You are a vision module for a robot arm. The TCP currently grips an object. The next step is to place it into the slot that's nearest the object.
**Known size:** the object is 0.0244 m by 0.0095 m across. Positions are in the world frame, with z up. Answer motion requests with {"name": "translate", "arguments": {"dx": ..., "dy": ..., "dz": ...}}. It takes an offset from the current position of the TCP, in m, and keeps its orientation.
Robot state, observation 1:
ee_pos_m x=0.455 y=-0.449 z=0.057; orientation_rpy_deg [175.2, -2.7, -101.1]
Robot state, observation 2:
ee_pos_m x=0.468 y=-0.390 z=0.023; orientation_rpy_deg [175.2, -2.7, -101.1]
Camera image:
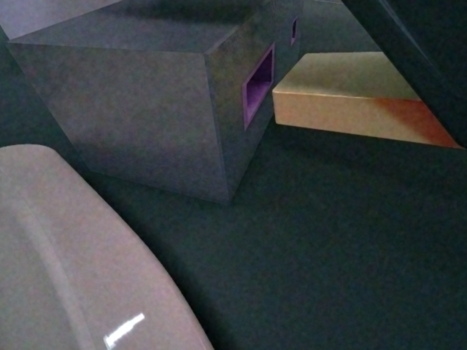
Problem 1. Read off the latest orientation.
[175.2, -2.7, -101.1]
